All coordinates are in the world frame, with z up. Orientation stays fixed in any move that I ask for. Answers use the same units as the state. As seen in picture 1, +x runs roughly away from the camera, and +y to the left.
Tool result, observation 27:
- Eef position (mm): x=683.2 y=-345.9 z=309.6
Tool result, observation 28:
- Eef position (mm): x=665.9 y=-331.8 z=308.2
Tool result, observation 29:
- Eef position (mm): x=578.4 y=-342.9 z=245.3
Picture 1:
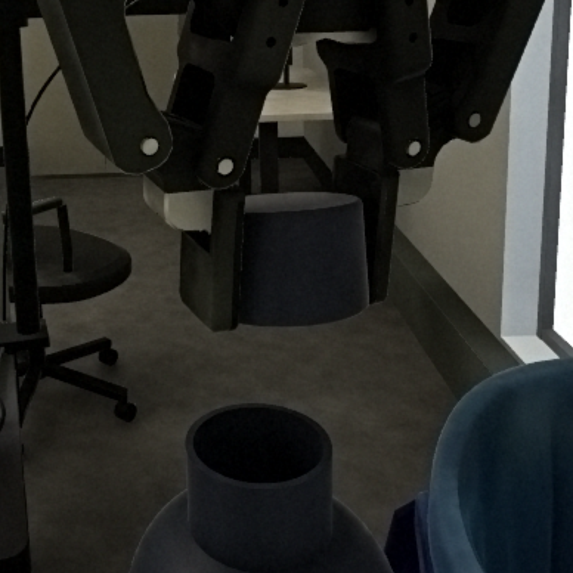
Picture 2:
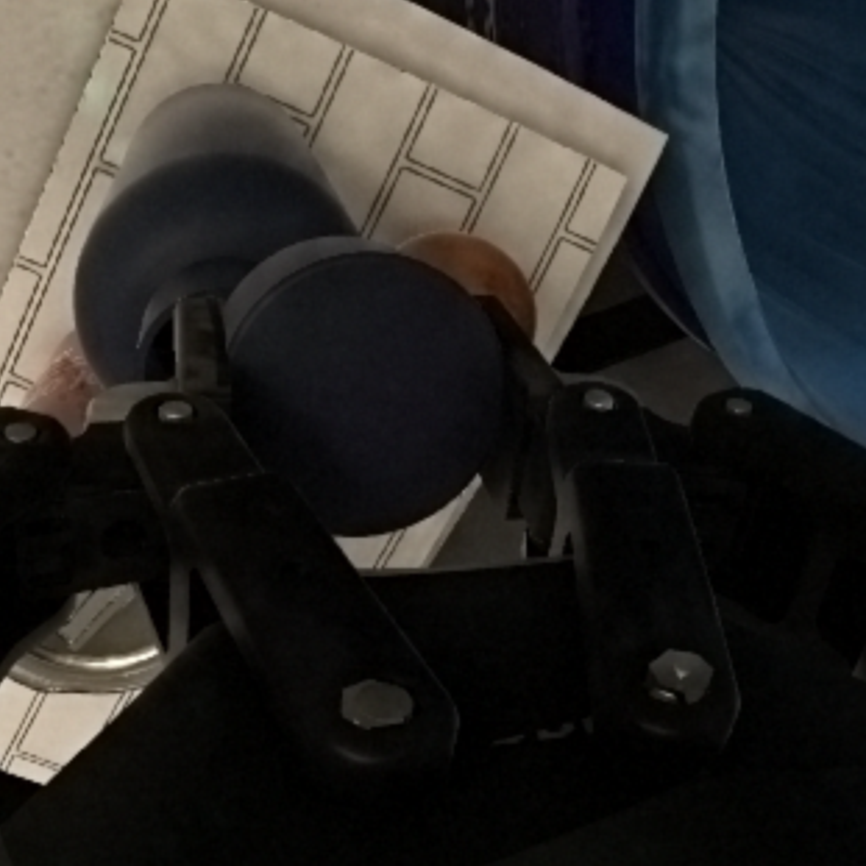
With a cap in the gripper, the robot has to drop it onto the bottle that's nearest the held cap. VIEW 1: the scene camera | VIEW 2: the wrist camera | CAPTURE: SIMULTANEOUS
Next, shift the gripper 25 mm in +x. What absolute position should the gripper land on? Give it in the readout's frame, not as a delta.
x=603.4 y=-342.9 z=245.3

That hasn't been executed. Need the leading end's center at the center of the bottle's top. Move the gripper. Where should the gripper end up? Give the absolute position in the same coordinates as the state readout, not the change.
x=558.6 y=-332.8 z=217.9
